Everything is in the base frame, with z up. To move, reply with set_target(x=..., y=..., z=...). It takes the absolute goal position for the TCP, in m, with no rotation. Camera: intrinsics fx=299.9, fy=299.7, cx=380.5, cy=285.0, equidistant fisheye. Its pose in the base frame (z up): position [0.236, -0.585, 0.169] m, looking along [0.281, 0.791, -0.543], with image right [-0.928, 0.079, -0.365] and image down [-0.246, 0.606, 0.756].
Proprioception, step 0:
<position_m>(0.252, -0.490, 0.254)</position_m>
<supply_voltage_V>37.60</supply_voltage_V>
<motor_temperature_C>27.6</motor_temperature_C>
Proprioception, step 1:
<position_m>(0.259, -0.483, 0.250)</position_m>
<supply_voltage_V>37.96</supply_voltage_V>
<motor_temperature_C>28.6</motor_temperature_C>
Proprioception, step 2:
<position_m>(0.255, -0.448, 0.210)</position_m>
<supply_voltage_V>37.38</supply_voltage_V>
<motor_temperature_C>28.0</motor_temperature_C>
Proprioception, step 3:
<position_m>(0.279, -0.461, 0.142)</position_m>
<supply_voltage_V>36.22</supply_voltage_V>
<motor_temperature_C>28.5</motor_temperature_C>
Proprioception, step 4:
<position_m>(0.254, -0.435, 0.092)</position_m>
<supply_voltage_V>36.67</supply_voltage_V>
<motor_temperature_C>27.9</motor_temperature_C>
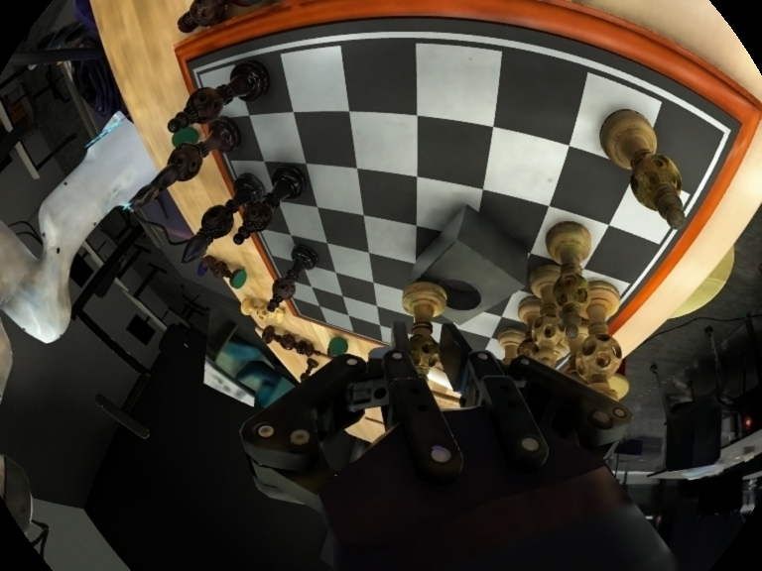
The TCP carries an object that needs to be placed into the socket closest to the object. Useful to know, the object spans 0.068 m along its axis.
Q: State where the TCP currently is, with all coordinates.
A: (0.254, -0.435, 0.092)

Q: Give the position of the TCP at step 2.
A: (0.255, -0.448, 0.210)

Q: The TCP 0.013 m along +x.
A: set_target(x=0.267, y=-0.435, z=0.092)
